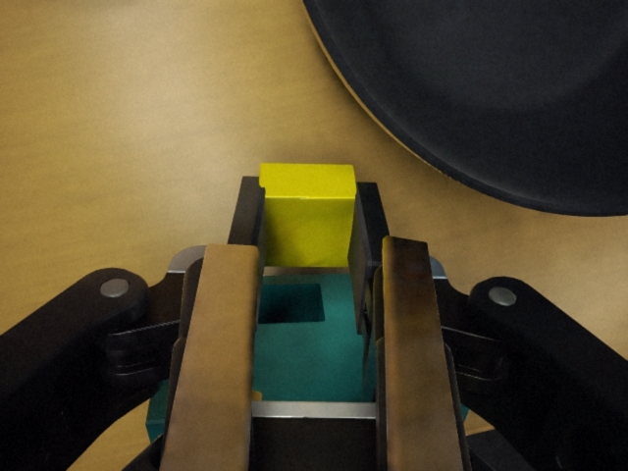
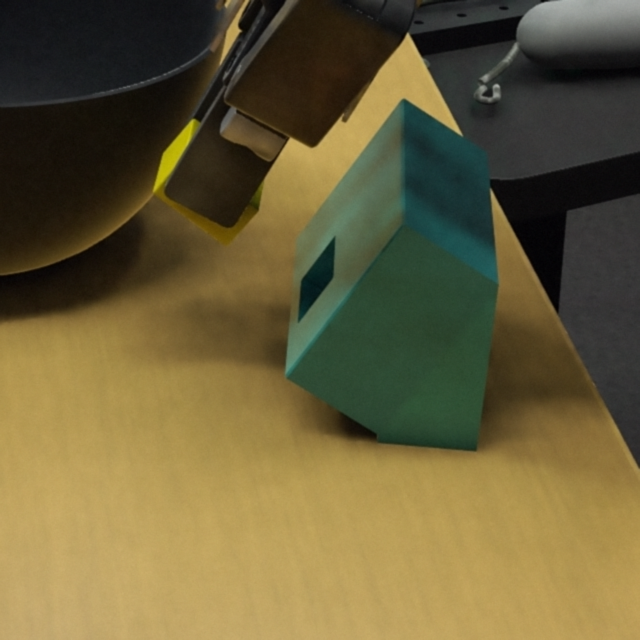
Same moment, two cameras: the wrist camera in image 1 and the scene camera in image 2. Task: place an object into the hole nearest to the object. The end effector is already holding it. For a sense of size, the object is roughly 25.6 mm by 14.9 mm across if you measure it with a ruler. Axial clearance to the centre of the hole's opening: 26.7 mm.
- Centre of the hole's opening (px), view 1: (280, 303)
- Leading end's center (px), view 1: (303, 249)
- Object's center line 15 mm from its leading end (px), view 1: (305, 211)
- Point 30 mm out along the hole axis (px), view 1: (280, 232)
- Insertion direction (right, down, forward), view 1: [-0.04, 0.78, 0.63]
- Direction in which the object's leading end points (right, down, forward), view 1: [-0.05, 0.72, 0.69]
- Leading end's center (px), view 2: (246, 208)
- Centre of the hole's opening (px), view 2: (316, 279)
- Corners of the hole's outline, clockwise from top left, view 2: (335, 234), (333, 277), (297, 324), (300, 280)
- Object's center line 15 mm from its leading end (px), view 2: (204, 177)
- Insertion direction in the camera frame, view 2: [0.83, 0.51, 0.24]
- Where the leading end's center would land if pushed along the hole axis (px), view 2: (325, 258)
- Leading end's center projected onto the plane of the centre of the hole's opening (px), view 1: (301, 311)

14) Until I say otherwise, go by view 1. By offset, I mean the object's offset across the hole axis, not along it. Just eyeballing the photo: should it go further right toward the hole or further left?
It should go further left.

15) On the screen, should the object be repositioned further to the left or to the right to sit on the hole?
It should be repositioned further to the left.

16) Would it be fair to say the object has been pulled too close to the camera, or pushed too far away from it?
pulled

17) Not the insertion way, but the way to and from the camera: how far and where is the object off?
3 mm too close to the camera

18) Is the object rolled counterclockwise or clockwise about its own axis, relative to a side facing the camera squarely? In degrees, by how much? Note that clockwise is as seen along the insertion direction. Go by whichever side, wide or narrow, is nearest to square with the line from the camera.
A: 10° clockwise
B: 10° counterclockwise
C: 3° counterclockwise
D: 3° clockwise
C

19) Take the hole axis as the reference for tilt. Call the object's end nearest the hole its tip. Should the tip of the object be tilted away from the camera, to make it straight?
No

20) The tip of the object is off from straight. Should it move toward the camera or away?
toward

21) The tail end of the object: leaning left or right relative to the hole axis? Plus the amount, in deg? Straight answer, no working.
0°

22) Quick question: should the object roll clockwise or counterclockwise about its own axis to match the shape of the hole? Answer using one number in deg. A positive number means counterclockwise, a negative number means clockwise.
3

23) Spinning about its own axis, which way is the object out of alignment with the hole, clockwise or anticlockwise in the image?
It's out clockwise.
